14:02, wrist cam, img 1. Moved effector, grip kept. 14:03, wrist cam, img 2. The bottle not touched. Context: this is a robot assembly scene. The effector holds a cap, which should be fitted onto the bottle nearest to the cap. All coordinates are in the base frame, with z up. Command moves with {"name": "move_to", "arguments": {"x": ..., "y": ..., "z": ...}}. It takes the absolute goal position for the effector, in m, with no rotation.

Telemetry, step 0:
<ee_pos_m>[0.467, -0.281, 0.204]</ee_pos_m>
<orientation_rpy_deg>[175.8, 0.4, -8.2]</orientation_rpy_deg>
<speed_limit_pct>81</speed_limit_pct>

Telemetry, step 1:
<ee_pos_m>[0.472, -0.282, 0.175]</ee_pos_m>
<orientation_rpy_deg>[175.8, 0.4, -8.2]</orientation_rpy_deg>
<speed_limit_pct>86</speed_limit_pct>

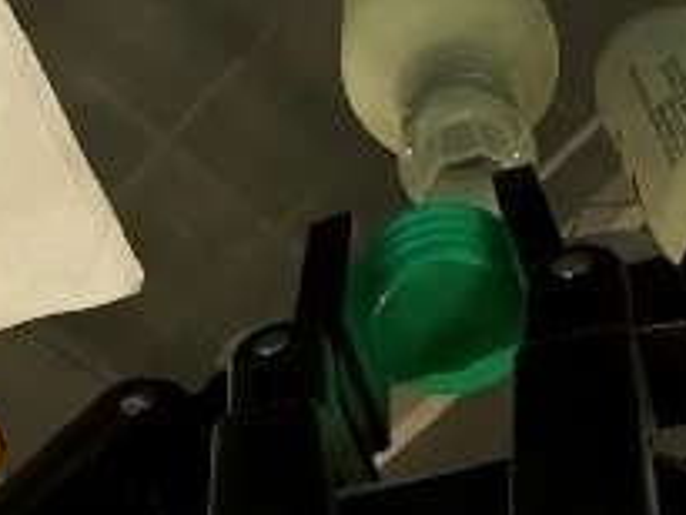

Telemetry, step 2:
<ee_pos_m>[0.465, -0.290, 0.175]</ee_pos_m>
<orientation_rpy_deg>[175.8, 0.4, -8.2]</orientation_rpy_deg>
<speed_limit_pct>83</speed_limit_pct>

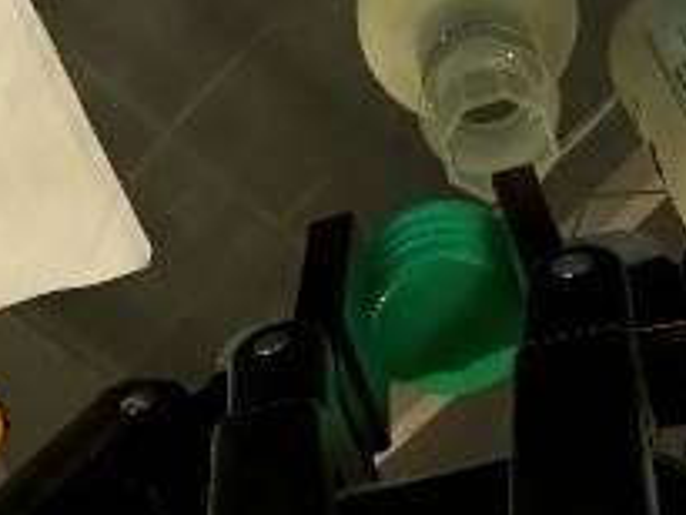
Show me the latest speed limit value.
83%
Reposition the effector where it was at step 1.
{"name": "move_to", "arguments": {"x": 0.472, "y": -0.282, "z": 0.175}}
